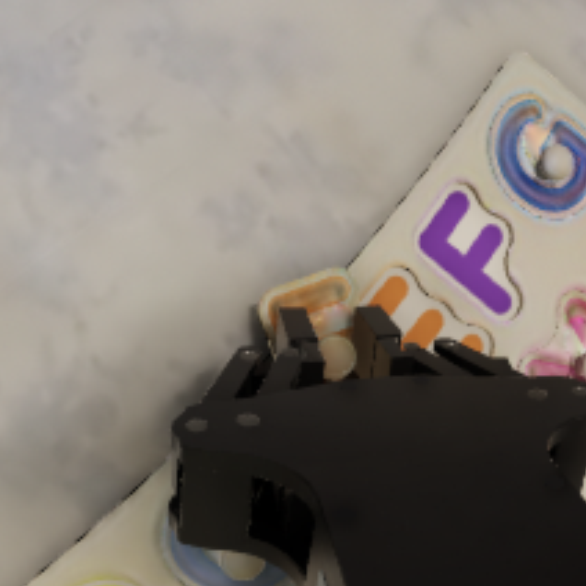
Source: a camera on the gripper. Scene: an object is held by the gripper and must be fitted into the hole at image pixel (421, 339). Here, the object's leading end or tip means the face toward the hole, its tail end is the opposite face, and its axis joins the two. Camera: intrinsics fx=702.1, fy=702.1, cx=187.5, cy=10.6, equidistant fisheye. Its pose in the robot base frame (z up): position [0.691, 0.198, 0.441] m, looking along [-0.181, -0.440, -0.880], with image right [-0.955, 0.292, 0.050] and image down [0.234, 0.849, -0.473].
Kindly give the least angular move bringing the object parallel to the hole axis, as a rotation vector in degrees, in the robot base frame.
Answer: [-4, 1, 0]
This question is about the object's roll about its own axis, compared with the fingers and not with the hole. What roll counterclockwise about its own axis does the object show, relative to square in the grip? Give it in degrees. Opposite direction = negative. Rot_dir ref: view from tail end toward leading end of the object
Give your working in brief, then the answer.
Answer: Across its leading end, its midline runs from [299, 279] to [357, 421]
Square in the fingers, that would run from [325, 274] to [329, 427]
So it's rolled about 20° counterclockwise
Answer: 20
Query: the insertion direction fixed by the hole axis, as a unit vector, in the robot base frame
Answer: [0.00, 0.00, -1.00]
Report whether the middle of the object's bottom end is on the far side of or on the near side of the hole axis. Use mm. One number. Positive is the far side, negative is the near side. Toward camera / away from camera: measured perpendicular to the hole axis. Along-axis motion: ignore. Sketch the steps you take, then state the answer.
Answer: Leading end at [328, 350], hole at [421, 339]
Gap along the axis ≈ 6.2 mm
Pushed straight in, it lands at [323, 350]
Its miss has a component of 99.1 px to the near side
Scale that way ≈ 3.18 px/mm
Offset = 99.1 / 3.18 = 31.2 mm
Answer: -31.2
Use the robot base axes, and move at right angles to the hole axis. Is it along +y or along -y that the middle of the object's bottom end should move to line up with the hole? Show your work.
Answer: Move toward the bottom of the picture ≈ -0.5 mm, along [0.27, 0.96, 0.00]
Move to the far side ≈ 31.1 mm, along [-0.96, 0.27, 0.00]
y: -0.5 × 0.96 + 31.1 × 0.27 = 7.9 mm
Answer: +y
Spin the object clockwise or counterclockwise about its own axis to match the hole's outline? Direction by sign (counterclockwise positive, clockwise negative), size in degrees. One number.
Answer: 30
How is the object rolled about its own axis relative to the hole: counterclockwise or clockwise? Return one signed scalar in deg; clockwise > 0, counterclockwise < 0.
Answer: 30
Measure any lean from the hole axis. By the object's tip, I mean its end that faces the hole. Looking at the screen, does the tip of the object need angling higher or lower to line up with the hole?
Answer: Higher
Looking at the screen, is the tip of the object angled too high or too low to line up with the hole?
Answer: Too low
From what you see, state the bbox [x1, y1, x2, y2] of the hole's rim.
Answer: [333, 255, 502, 422]
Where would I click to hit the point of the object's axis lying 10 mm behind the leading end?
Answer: [336, 347]
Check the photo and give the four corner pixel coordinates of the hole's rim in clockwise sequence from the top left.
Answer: [393, 255], [502, 340], [447, 422], [333, 335]
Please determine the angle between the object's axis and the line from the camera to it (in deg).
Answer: 14
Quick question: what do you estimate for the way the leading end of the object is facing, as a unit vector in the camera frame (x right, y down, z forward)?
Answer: [-0.04, 0.54, 0.84]
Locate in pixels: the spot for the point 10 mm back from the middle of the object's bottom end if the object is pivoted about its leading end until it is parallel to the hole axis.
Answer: [336, 349]
